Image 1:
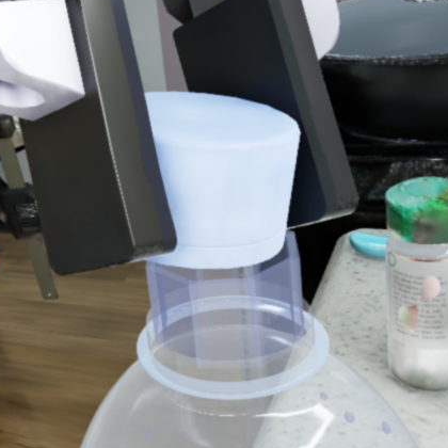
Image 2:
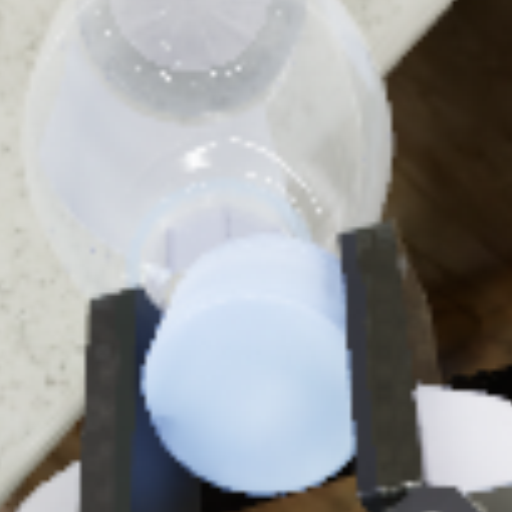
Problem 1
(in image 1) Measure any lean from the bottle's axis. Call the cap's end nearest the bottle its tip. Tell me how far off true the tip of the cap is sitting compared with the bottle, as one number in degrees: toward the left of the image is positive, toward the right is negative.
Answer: 12.2°

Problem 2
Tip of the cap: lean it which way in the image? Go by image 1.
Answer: Right

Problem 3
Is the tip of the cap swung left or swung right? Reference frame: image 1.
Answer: It's swung left.

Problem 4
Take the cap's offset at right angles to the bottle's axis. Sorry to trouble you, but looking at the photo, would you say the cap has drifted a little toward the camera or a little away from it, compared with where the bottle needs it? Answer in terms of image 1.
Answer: toward

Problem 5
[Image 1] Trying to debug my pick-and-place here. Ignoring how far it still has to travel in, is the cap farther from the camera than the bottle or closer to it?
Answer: Closer

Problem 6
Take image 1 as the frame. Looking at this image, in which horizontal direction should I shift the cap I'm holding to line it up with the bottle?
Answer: To the right.

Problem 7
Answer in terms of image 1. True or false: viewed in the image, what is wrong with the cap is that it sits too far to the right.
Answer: False

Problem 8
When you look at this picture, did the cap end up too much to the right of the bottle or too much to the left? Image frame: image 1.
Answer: left
